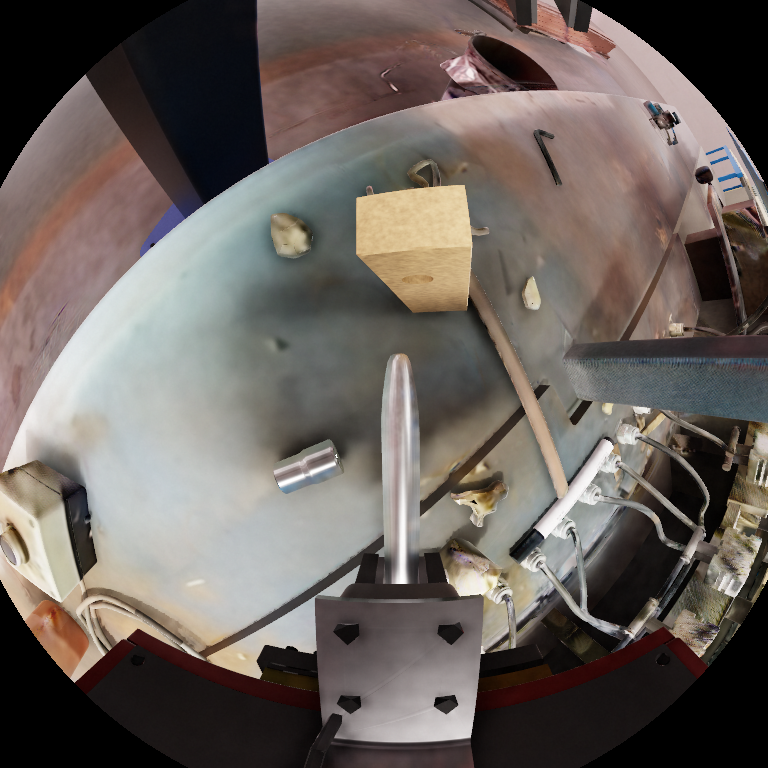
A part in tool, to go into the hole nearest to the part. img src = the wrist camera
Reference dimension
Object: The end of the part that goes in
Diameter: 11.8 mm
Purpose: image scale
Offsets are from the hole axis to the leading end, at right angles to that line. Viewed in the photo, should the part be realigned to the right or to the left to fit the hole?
Right
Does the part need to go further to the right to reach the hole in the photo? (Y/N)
Y
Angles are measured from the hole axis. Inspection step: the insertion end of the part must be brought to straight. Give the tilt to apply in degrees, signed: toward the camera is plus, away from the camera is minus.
5.8°
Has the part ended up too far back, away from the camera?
No
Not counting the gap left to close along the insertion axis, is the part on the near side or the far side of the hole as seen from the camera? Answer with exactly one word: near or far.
near
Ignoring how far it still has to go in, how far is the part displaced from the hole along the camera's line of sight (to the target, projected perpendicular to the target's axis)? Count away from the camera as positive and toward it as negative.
-3.0 mm
